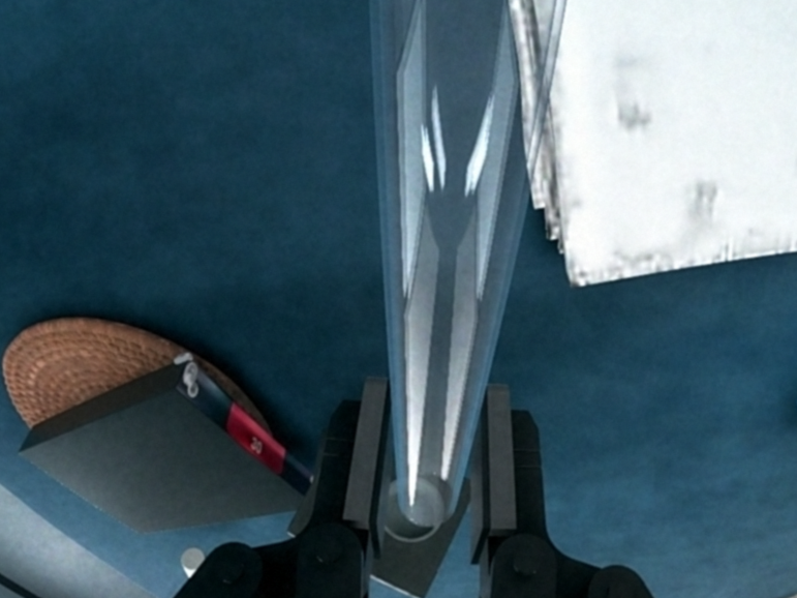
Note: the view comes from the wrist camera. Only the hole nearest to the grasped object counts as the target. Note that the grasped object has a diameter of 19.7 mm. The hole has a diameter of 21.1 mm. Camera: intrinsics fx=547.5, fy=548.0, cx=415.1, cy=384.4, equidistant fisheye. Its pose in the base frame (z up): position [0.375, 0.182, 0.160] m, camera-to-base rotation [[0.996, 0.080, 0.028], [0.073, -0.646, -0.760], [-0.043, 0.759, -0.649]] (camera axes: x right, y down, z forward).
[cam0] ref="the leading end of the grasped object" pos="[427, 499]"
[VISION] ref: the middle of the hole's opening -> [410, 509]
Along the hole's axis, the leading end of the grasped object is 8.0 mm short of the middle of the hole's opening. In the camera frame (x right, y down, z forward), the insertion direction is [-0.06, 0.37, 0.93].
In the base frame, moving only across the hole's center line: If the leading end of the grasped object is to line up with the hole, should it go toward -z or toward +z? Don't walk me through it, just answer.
+z
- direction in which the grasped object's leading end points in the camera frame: [-0.01, 0.49, 0.87]
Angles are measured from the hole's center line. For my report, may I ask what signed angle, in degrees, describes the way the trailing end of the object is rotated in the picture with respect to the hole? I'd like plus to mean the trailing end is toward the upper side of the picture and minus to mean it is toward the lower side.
+8°
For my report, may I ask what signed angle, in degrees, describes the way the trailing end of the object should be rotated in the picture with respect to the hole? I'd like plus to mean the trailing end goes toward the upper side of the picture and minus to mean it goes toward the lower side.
-8°
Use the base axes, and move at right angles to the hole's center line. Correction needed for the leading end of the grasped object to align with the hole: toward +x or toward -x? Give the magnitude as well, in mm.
-x, 5.1 mm
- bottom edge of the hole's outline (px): [410, 538]
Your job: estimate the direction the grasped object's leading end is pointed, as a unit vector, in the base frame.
[0.06, -0.98, -0.19]
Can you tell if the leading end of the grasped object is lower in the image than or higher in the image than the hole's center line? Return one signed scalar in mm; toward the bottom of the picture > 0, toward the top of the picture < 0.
-2.1
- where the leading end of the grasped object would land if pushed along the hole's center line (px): [425, 503]
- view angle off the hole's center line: 9°
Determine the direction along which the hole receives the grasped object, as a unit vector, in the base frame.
[0.00, -0.95, -0.32]
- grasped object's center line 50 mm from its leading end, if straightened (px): [443, 464]
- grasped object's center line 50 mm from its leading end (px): [433, 439]
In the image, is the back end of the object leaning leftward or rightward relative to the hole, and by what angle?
Leftward, 3°
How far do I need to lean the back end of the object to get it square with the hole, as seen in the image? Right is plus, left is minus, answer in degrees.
3°
